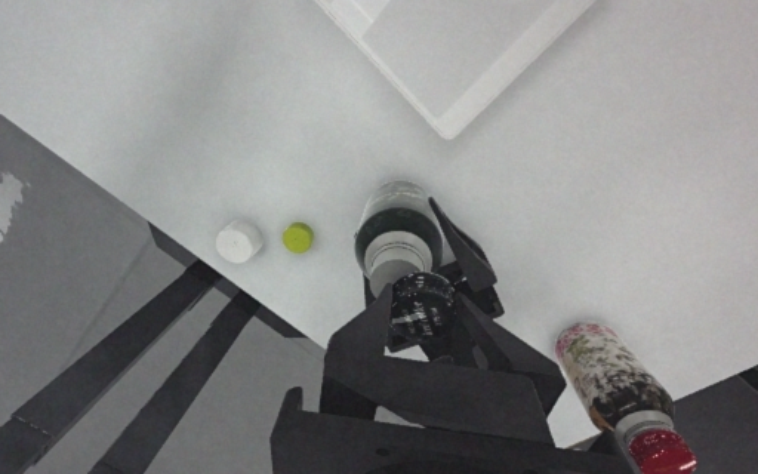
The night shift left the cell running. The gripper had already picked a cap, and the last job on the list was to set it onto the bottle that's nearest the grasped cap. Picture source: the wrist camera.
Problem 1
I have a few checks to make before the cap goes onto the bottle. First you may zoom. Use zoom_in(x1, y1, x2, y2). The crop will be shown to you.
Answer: zoom_in(290, 190, 480, 380)
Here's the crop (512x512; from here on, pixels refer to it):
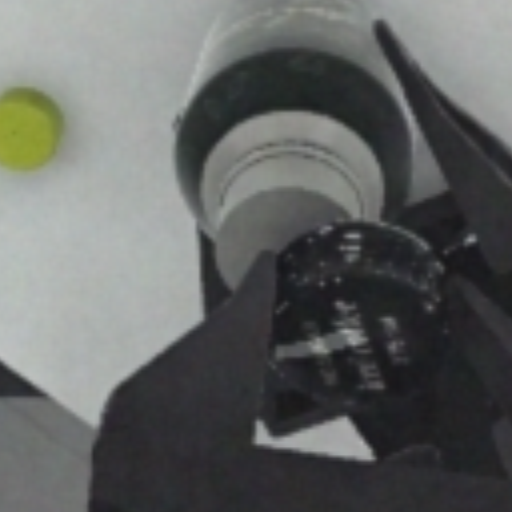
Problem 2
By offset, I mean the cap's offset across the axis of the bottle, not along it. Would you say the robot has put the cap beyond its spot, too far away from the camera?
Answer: Yes
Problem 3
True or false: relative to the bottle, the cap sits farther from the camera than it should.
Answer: True
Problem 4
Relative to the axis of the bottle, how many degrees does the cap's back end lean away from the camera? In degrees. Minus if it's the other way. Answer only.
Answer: 10
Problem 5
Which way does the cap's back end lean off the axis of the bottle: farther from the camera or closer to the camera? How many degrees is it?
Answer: 10° farther
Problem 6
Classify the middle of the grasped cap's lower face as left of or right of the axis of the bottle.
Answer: right
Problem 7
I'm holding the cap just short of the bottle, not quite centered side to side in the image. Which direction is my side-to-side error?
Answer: Rightward.
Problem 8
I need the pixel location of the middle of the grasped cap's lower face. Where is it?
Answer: (353, 282)
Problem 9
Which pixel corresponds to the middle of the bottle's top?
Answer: (289, 253)
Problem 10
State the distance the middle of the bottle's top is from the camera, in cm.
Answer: 19.9 cm
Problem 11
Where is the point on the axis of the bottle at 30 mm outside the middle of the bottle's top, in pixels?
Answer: (285, 336)
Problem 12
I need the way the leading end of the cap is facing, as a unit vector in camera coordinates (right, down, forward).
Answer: [0.07, -0.56, 0.83]
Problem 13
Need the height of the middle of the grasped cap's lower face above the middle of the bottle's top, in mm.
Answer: 4.3
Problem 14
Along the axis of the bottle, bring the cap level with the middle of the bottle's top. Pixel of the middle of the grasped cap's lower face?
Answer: (353, 271)
